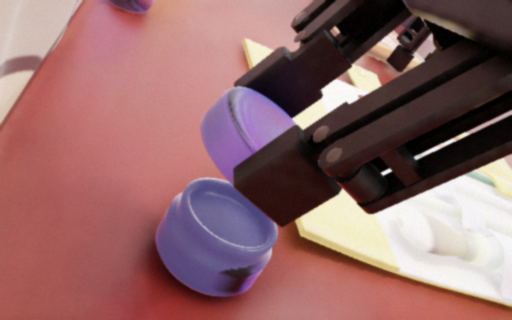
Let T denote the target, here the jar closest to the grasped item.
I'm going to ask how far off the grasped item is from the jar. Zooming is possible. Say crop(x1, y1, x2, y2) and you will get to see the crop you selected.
crop(90, 80, 310, 300)
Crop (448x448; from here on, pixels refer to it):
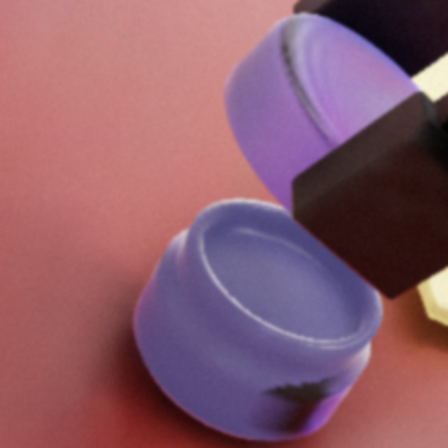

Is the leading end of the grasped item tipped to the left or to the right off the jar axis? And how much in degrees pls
Left, 15°

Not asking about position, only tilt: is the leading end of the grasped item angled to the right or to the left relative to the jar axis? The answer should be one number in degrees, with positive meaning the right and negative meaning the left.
-15

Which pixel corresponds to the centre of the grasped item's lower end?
(326, 157)

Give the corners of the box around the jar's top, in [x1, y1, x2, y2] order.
[188, 198, 382, 350]

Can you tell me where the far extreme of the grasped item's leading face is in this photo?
(355, 112)

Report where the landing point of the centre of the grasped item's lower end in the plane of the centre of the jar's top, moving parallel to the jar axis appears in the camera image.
(266, 260)

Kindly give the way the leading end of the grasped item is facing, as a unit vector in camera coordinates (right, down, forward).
[-0.66, 0.61, 0.45]

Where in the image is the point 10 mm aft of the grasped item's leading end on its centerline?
(375, 111)

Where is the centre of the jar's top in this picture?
(288, 269)

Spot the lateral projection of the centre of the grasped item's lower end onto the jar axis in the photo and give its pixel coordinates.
(350, 168)
